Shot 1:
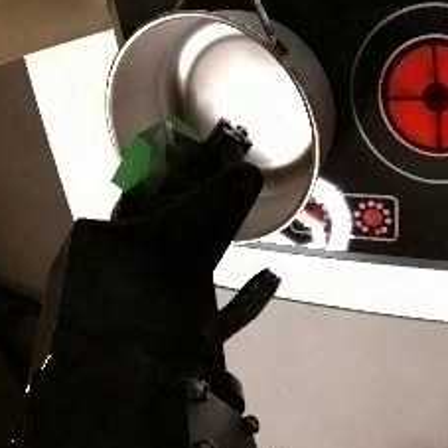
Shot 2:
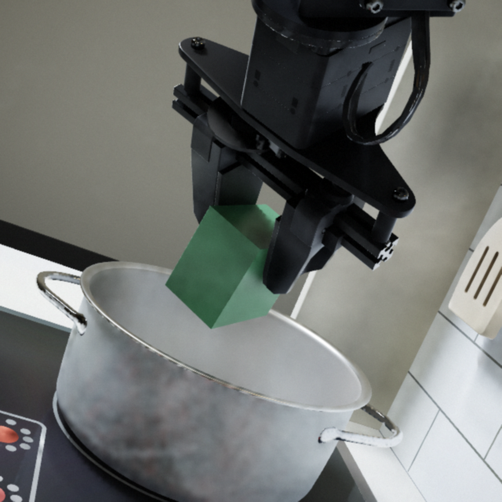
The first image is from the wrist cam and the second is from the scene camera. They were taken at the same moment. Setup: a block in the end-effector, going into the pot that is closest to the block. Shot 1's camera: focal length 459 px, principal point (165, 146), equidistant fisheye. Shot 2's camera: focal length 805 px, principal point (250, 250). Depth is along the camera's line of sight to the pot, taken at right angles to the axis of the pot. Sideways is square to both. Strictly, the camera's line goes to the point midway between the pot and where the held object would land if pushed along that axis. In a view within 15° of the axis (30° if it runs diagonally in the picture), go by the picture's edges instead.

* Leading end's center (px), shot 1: (191, 159)
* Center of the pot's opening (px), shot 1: (198, 136)
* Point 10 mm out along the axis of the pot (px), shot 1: (187, 144)
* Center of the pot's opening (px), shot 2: (229, 327)
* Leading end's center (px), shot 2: (217, 300)
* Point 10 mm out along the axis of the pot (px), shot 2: (239, 304)
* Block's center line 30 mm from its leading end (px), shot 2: (255, 238)
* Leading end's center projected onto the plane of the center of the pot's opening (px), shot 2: (209, 320)
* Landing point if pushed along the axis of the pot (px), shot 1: (201, 152)
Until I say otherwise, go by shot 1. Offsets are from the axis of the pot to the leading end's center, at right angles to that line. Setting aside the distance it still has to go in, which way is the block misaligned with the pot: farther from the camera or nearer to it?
Farther
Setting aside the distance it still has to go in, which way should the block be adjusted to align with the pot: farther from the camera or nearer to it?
Nearer
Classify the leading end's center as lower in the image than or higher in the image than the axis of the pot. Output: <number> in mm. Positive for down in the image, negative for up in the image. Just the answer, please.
7
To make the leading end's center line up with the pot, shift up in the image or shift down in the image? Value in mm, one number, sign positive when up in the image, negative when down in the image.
7
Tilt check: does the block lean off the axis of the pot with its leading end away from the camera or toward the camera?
Away
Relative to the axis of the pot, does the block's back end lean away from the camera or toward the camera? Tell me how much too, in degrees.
Toward, 13.6°
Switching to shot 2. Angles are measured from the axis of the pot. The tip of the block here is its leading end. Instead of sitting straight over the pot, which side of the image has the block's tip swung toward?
Left
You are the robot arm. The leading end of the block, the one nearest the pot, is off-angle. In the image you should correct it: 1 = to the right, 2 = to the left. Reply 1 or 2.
1
